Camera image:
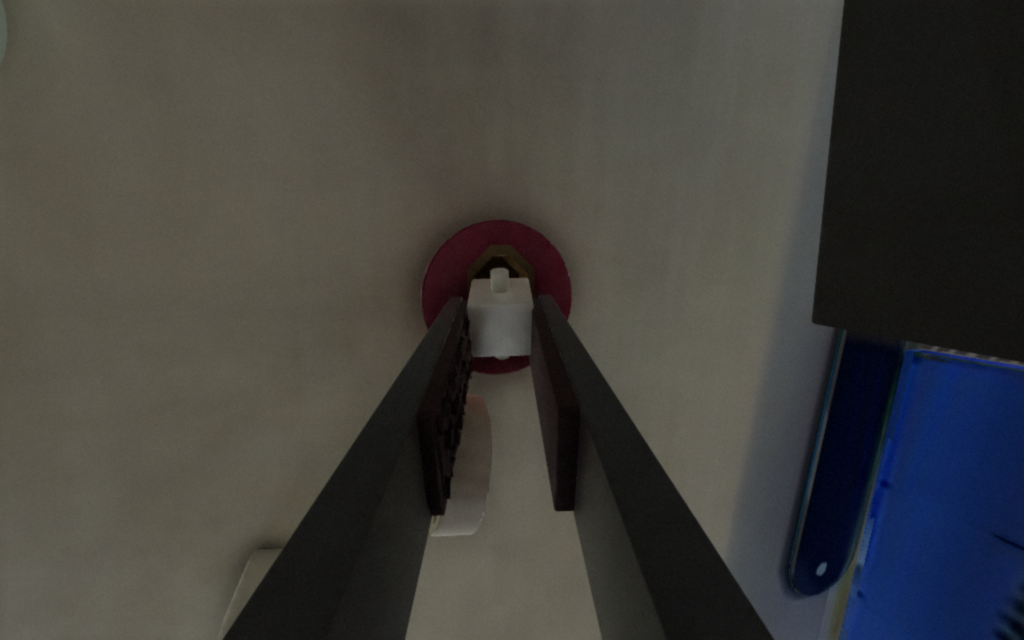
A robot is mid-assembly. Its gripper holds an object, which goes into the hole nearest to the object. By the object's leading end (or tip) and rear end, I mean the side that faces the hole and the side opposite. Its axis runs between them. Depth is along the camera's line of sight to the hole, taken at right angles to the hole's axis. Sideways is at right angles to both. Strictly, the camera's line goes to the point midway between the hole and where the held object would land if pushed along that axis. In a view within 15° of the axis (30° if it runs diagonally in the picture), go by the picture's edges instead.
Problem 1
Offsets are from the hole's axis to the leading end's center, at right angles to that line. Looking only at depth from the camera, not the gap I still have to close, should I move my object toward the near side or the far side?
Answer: Toward the far side.
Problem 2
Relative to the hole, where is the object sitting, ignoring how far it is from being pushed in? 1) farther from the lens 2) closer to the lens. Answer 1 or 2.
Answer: 2
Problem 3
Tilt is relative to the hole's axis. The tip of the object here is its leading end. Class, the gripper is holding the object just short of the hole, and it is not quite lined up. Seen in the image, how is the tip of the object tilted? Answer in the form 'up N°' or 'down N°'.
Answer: up 25°
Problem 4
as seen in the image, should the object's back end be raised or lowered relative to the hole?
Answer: it should be raised.
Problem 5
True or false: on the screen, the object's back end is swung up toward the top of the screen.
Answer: False
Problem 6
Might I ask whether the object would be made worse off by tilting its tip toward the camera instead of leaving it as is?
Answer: No
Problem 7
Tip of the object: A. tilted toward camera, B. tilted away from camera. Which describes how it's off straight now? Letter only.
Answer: B
